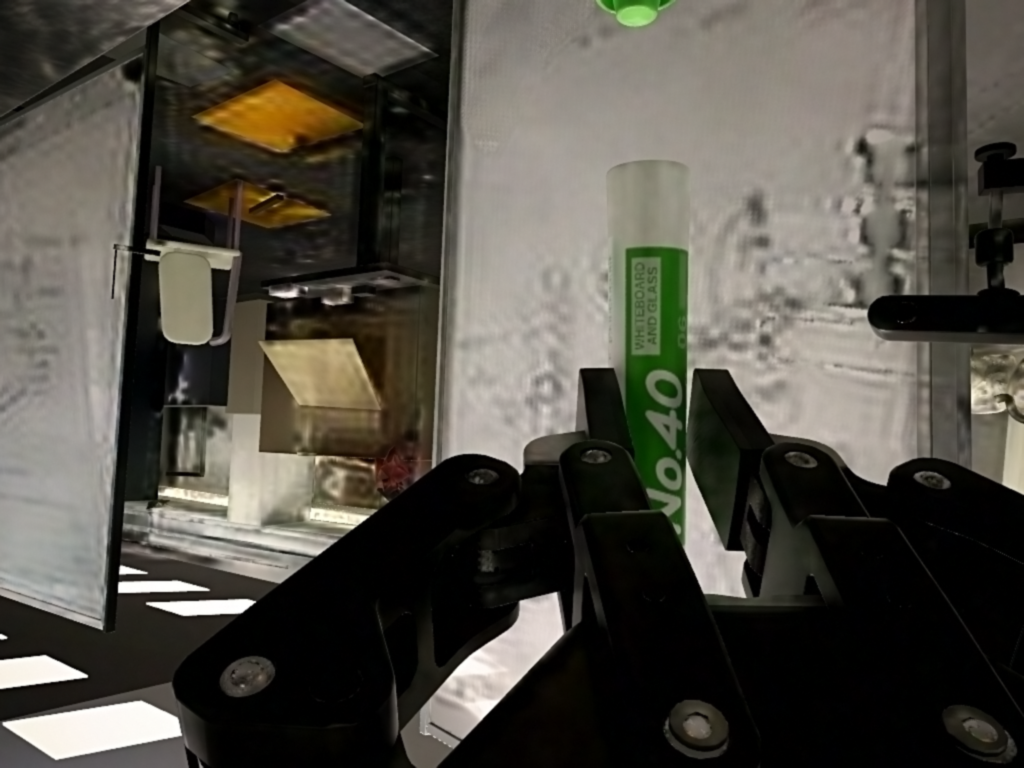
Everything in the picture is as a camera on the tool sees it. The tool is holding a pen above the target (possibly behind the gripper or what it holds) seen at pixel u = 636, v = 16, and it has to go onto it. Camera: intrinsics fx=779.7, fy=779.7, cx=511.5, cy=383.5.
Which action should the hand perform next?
Swing the pen's back end 4° towards the camera, pivoting on its leading end. Shift the pen 3.2 mm left and 5.1 mm towards the camera. Then guide it straight on.

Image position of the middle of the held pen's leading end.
[648, 170]

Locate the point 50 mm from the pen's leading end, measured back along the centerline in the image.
[647, 398]

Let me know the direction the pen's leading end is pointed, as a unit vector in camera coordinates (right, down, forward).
[0.01, -1.00, 0.01]

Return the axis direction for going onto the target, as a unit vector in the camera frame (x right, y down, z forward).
[0.03, -1.00, 0.08]

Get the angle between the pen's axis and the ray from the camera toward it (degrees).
74°

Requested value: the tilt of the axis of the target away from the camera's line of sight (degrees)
60°

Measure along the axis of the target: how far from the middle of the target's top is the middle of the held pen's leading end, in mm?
32.6 mm

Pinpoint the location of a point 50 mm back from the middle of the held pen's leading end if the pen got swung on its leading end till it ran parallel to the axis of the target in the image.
[643, 397]

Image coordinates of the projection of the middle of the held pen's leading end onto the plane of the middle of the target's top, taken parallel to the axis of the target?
[651, 28]
